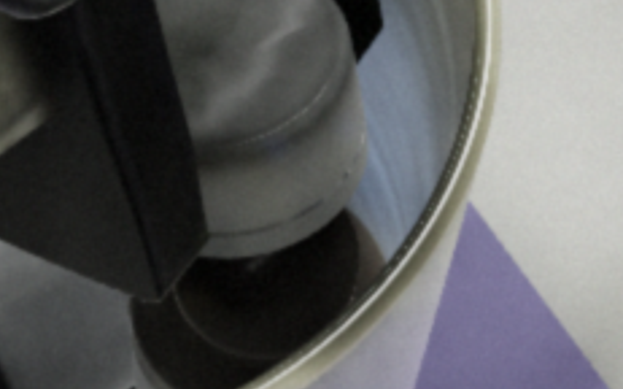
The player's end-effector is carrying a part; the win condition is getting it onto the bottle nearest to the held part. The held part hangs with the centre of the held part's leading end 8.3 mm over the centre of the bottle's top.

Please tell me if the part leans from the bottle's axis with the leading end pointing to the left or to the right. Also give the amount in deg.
Right, 10°
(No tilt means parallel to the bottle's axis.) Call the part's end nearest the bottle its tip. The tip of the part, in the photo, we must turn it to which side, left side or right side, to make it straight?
left
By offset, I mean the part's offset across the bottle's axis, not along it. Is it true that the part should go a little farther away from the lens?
No
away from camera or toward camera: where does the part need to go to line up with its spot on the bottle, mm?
toward camera, 5 mm
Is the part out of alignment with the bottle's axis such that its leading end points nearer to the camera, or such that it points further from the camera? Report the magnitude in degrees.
Nearer, 9°
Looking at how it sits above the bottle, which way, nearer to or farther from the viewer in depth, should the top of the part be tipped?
Toward the viewer
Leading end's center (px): (240, 154)
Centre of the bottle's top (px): (266, 253)
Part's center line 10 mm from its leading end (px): (221, 77)
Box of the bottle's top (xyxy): [171, 171, 359, 338]
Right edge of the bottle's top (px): (359, 257)
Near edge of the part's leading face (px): (230, 260)
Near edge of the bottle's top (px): (262, 339)
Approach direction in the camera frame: [-0.19, 0.43, 0.88]
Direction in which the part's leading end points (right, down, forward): [-0.01, 0.57, 0.82]
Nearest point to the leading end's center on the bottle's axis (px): (269, 210)
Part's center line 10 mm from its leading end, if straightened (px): (242, 94)
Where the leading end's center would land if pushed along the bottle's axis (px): (238, 199)
